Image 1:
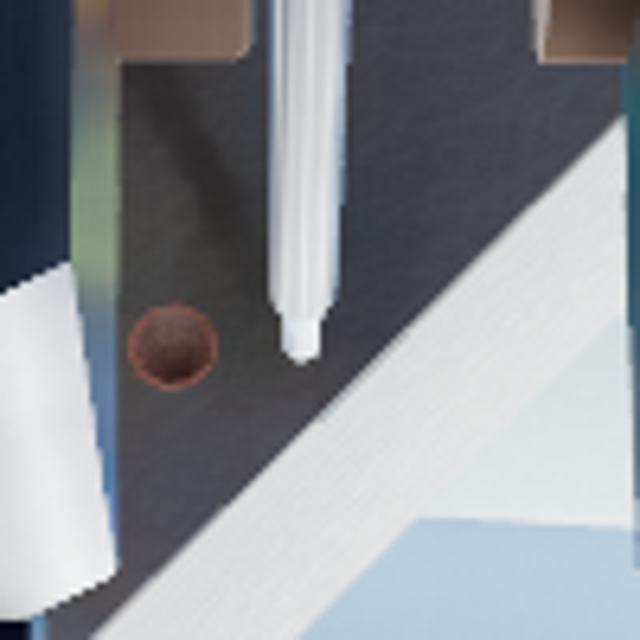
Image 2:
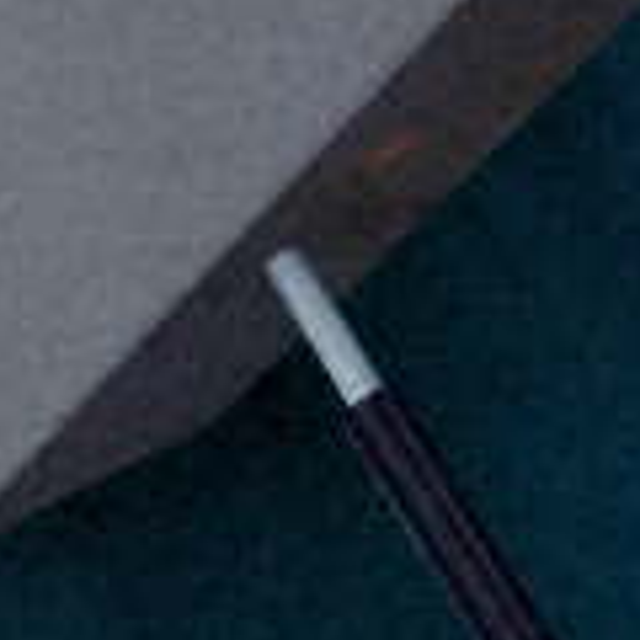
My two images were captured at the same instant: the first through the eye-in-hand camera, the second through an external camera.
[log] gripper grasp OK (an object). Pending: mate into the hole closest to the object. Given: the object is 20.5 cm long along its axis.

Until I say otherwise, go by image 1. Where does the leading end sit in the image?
(301, 343)
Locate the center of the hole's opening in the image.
(172, 346)
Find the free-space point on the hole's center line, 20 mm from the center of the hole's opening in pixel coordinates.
(143, 235)
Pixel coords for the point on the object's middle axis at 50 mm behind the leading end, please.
(308, 24)
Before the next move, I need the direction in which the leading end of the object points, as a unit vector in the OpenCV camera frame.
[-0.07, 0.45, 0.89]
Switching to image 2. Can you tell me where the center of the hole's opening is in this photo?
(379, 157)
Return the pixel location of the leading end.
(281, 258)
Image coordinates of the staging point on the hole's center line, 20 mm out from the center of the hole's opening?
(574, 426)
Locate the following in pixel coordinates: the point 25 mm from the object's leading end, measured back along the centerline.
(502, 615)
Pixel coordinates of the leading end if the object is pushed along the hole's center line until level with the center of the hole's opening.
(265, 235)
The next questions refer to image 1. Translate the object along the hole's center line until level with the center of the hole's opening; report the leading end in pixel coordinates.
(302, 352)
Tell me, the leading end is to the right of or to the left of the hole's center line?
right
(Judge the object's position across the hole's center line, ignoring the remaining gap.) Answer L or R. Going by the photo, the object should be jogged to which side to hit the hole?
L
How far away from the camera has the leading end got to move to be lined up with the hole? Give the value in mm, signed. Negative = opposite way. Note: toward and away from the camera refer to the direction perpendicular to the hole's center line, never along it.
2.3
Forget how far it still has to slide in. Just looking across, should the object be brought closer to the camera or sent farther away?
farther away
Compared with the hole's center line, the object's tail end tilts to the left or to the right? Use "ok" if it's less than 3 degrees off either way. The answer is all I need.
right
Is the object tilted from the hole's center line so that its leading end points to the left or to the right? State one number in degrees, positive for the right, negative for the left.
-4
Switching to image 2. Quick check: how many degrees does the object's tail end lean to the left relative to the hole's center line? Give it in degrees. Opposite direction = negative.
4
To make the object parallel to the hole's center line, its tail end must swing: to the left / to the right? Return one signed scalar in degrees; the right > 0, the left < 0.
4
